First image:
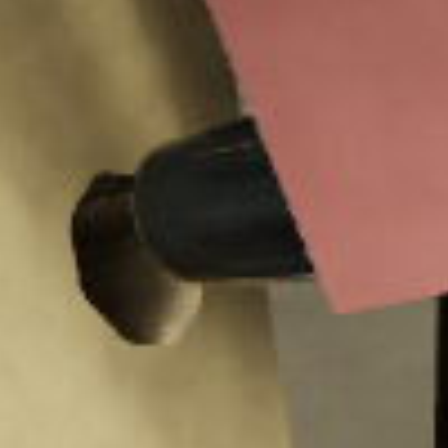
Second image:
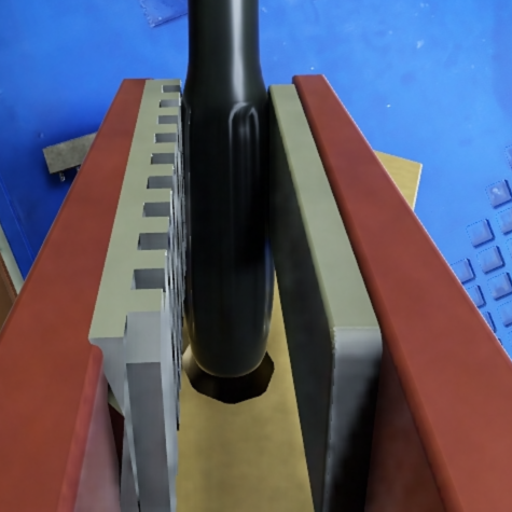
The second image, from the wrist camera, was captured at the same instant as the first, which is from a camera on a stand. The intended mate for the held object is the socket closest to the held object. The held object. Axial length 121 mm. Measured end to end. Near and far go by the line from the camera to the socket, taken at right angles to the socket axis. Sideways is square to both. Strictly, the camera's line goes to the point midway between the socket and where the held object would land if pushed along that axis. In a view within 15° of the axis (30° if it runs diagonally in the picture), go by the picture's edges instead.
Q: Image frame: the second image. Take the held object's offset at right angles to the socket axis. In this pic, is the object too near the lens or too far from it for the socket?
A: Too near
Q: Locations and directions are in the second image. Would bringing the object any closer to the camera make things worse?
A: Yes
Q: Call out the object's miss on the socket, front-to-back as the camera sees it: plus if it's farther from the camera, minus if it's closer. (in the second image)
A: -2 mm
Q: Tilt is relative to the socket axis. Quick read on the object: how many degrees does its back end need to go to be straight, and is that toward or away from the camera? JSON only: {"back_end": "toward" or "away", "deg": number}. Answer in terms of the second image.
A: {"back_end": "toward", "deg": 6}
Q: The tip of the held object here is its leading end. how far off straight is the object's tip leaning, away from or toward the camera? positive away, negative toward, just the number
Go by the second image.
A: -6°
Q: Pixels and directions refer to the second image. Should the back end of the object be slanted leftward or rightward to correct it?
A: It should be slanted rightward.
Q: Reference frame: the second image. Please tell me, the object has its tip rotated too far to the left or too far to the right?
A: Too far to the right.
